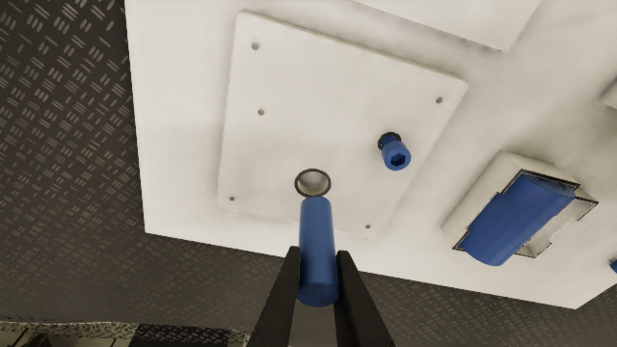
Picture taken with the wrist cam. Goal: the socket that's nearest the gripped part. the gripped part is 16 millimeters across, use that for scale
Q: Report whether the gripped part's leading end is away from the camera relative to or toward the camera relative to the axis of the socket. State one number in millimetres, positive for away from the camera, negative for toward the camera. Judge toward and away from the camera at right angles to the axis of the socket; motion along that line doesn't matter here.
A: -3.7
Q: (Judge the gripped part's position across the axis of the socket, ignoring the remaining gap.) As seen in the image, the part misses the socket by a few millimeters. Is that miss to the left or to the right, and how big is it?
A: To the right, 1.3 mm
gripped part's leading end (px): (315, 206)
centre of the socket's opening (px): (312, 184)
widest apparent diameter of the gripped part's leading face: 31 px
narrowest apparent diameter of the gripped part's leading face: 23 px
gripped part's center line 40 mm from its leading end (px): (317, 275)
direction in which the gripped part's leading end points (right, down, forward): [0.01, -0.57, 0.82]
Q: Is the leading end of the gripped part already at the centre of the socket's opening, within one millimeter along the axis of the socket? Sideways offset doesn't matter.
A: no
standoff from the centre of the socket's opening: 24.3 mm
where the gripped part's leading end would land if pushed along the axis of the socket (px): (315, 179)
